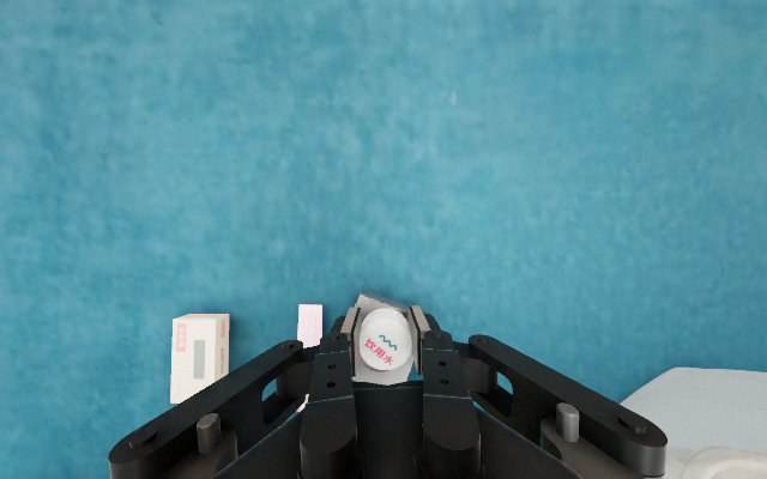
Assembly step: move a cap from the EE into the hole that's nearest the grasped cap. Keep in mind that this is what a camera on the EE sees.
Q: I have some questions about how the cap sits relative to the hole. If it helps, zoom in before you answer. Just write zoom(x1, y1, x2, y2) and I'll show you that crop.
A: zoom(310, 270, 450, 410)
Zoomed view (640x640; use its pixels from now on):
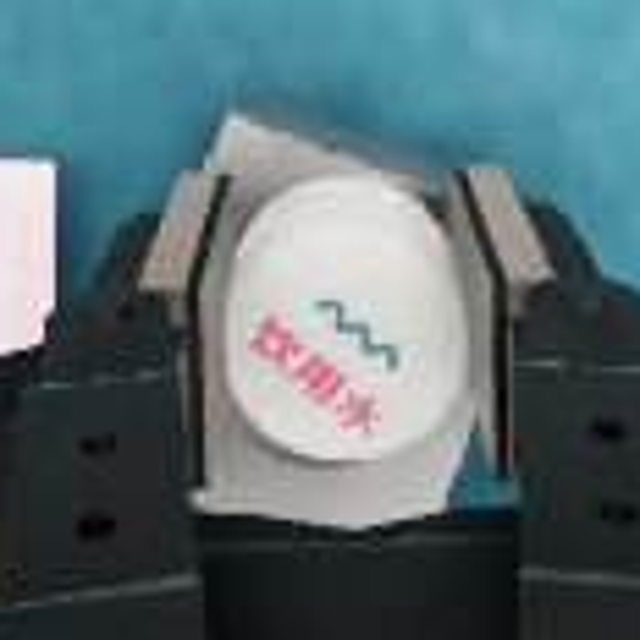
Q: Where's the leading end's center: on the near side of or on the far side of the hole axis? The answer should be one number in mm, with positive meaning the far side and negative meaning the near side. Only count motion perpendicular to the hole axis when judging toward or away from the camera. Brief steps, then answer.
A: Leading end at (343, 286), hole at (317, 351)
Gap along the axis ≈ 4.3 mm
Pushed straight in, it lands at (344, 277)
Its miss has a component of 76.2 px to the near side
Scale that way ≈ 7.28 px/mm
Offset = 76.2 / 7.28 = 10.5 mm
Answer: -10.5
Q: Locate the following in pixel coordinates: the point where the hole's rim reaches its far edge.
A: (307, 469)
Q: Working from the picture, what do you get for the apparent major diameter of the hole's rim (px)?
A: 236 px
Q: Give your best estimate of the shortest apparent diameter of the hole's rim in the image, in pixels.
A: 231 px
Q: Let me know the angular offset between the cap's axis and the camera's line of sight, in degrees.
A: 25°
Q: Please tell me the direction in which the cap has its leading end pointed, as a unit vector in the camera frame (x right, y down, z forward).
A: [-0.01, -0.08, 1.00]
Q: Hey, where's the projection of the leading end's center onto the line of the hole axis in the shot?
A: (315, 363)
